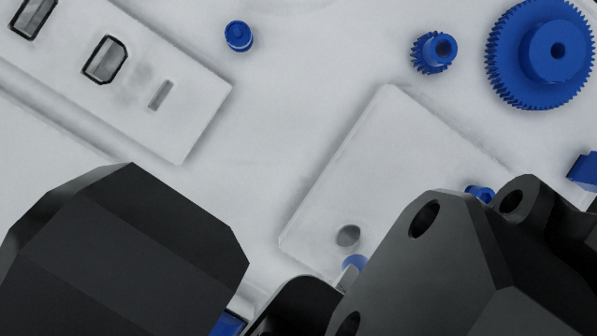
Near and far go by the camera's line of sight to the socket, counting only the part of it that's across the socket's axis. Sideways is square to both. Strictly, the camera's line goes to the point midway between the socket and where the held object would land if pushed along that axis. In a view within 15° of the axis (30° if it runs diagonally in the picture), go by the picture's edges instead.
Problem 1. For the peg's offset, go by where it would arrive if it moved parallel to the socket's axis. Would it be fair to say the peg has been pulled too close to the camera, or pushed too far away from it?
pushed

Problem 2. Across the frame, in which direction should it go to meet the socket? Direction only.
right

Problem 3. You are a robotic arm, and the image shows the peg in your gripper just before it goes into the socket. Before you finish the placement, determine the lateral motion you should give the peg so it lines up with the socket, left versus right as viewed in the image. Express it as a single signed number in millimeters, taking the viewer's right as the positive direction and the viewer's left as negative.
+5.3 mm
